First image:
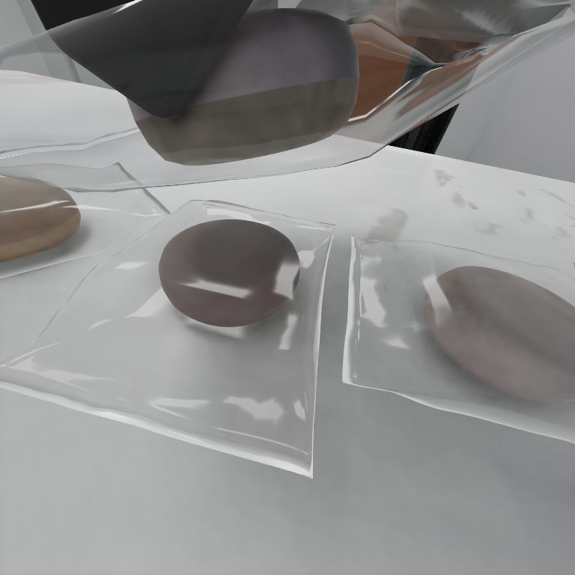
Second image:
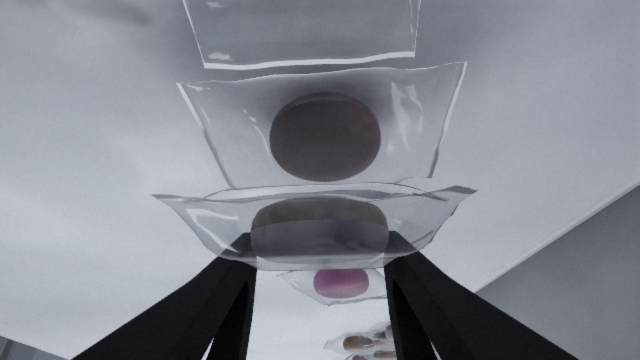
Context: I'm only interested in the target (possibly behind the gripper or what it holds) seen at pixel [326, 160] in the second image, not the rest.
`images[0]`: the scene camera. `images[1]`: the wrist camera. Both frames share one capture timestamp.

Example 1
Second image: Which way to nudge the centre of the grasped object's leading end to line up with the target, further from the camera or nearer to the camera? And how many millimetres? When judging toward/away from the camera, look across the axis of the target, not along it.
5.8 mm further
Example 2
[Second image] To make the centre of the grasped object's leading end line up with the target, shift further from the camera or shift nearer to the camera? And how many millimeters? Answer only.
5.8 mm further
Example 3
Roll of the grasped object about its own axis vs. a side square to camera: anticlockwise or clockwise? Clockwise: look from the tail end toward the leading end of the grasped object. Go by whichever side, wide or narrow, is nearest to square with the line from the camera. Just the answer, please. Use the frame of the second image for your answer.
Anticlockwise
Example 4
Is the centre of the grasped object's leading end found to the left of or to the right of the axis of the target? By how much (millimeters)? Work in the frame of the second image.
3.1 mm left
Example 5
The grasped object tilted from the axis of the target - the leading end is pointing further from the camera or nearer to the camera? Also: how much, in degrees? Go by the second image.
16° nearer
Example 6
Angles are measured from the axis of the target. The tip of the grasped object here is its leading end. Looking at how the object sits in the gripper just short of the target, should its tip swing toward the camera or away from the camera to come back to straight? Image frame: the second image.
Its tip should swing 16° away from the camera.
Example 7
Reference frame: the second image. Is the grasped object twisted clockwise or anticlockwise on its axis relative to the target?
Clockwise
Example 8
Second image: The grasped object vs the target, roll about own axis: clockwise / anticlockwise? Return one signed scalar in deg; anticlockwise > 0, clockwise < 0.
-2
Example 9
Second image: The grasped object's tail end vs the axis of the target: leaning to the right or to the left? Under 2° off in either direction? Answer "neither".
neither
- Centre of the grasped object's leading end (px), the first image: (256, 155)
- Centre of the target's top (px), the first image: (232, 241)
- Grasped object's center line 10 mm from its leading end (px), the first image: (244, 96)
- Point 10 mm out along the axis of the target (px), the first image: (230, 207)
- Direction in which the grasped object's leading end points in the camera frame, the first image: [0.15, 0.76, 0.63]
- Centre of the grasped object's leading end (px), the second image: (318, 205)
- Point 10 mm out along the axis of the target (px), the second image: (327, 183)
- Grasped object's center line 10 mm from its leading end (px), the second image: (319, 236)
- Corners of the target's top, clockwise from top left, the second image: (244, 115), (400, 106), (386, 192), (272, 198)
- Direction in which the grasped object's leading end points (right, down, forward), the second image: [-0.02, -0.95, 0.32]
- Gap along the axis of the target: 22.0 mm
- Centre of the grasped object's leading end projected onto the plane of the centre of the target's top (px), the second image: (317, 150)
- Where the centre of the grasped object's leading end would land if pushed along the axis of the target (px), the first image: (255, 240)
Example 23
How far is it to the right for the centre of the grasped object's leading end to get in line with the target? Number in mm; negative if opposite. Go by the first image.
-6.6
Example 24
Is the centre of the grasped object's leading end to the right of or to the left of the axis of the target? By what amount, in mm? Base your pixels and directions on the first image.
6.6 mm right
